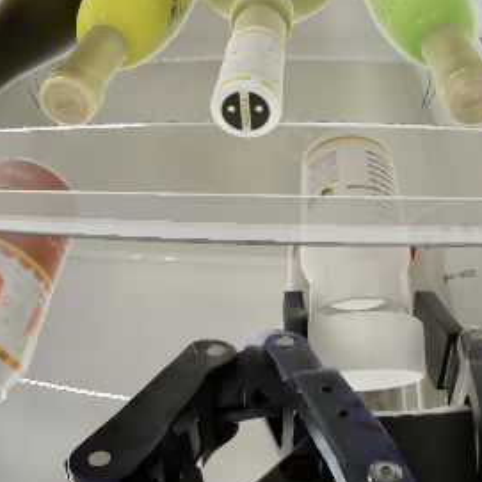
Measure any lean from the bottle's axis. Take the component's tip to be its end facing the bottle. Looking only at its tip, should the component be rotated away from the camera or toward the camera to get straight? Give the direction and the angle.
Away from the camera, 10°

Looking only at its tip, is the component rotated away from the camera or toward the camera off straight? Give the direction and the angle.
Toward the camera, 10°

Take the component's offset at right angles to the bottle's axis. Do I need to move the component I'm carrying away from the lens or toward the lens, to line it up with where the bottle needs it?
I need to move it away from the lens.

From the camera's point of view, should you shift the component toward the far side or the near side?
The far side

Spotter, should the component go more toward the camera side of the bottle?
No
